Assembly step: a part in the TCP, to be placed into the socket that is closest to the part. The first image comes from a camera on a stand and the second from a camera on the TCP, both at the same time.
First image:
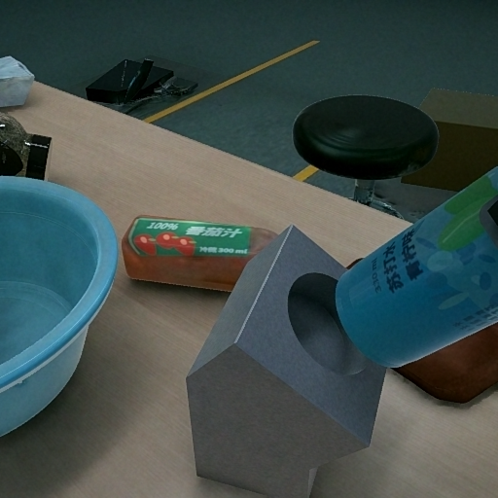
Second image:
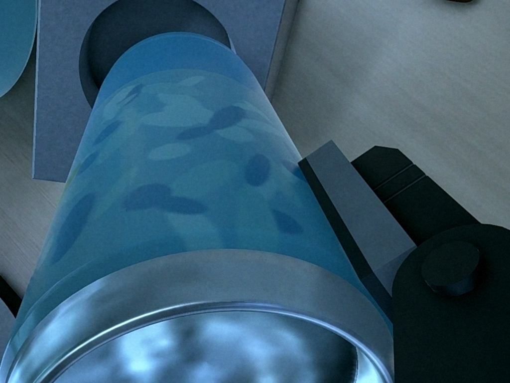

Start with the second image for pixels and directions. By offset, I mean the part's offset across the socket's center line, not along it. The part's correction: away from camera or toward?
Toward the camera.
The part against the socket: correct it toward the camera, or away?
toward the camera
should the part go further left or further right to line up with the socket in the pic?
further left
